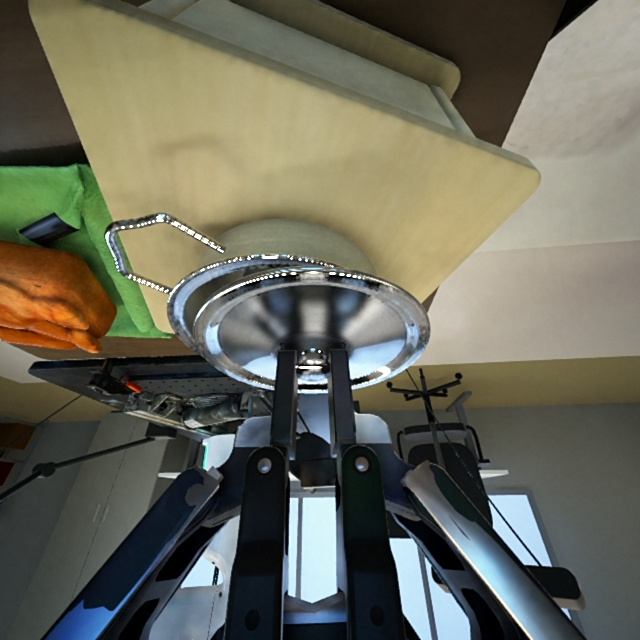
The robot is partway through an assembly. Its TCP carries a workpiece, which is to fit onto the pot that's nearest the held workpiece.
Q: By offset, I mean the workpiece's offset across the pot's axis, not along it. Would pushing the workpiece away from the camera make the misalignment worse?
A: No

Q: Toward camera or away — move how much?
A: 1.5 mm away from the camera.

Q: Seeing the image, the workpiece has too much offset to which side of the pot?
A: The right

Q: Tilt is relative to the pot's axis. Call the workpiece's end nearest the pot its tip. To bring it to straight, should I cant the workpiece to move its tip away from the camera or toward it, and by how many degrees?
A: Tip toward the camera, 2°

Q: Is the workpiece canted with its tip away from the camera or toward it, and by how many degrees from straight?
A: Tip away from the camera, 2°
